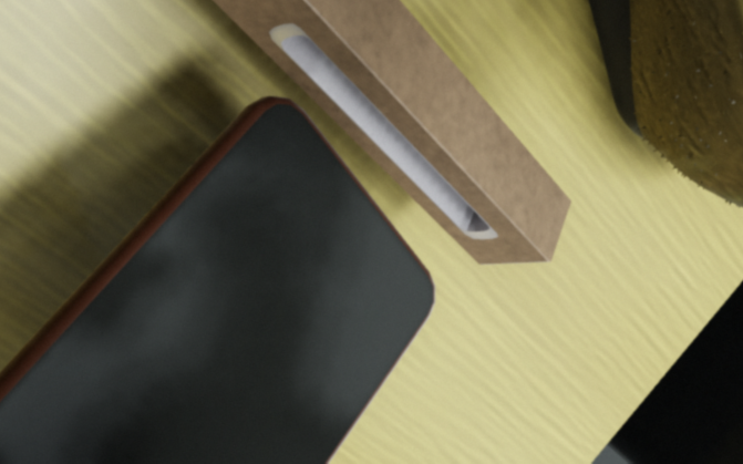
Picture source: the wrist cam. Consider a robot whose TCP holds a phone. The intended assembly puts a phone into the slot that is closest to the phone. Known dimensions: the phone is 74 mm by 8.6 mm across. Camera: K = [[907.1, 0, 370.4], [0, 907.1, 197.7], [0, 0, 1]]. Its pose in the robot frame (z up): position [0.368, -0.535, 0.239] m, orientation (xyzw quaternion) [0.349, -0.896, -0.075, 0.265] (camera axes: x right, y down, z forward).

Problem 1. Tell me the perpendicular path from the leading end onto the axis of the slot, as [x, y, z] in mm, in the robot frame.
[7.0, -5.9, 10.6]
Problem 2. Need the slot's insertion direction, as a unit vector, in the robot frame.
[0.00, -0.87, -0.49]
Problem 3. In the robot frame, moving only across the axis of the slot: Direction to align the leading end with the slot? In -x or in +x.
+x
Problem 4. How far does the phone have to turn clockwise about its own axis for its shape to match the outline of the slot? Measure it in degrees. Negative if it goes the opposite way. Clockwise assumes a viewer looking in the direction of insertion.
+1
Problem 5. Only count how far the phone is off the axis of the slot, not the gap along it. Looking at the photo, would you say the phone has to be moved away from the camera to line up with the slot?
No
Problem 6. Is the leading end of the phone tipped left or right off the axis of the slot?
right
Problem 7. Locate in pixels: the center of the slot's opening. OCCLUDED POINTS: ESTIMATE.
[392, 143]
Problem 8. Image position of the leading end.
[362, 193]
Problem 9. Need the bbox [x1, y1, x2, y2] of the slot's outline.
[275, 32, 492, 232]
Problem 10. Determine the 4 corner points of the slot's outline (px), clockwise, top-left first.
[275, 41], [303, 32], [492, 230], [464, 232]
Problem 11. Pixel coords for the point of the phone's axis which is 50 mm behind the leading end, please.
[238, 349]
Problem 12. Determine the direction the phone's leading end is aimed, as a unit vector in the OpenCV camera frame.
[0.55, -0.71, 0.44]
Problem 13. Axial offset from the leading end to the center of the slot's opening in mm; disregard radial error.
8.5 mm
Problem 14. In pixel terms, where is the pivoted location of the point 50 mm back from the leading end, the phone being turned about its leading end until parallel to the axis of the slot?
[278, 372]
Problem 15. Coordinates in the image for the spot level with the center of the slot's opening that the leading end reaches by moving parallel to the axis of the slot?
[375, 166]
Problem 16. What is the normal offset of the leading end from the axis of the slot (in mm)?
14.1 mm
